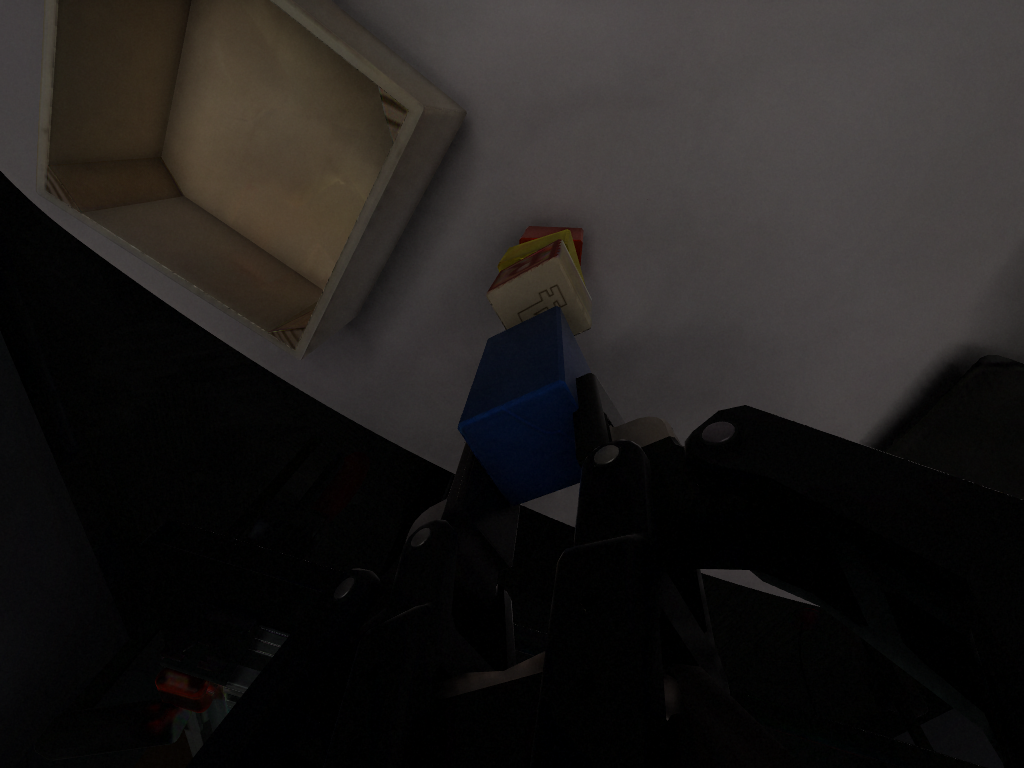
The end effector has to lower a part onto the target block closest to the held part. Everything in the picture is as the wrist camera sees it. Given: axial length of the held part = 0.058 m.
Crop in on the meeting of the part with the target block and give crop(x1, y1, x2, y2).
crop(320, 170, 670, 520)
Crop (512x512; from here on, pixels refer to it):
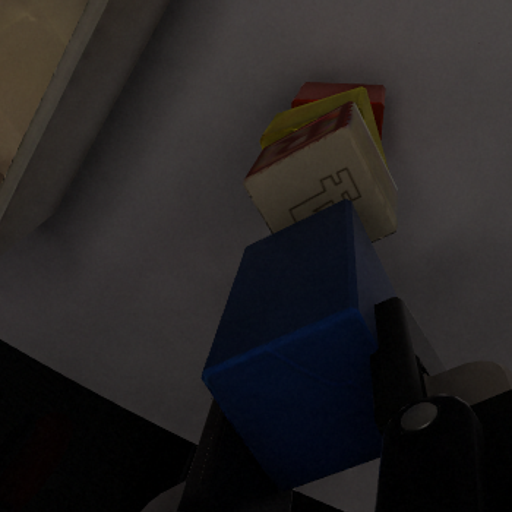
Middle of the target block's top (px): (319, 207)
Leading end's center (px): (320, 272)
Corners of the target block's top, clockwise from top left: (238, 181), (345, 125), (400, 232), (297, 278)
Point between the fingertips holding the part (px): (331, 379)
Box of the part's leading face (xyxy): [241, 195, 399, 340]
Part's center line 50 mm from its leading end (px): (314, 383)
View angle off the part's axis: 24°
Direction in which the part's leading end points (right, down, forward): [0.08, -0.46, 0.89]
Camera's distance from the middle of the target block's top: 16.1 cm
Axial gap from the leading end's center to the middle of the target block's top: 7.1 mm
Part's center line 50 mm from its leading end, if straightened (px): (292, 395)
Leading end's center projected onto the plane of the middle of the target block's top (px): (323, 259)
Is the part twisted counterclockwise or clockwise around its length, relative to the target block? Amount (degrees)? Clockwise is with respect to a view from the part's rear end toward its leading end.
Clockwise, 1°
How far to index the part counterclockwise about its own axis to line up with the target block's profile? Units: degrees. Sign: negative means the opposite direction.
1
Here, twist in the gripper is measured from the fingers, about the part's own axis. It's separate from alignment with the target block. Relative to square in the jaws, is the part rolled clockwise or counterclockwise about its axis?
Clockwise
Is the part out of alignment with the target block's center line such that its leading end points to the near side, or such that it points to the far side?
Far side
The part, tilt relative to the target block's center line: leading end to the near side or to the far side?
Far side
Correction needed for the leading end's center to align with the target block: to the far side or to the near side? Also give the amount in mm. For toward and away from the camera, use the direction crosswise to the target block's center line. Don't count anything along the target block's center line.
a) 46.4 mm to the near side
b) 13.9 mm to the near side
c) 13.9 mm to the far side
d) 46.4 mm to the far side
b
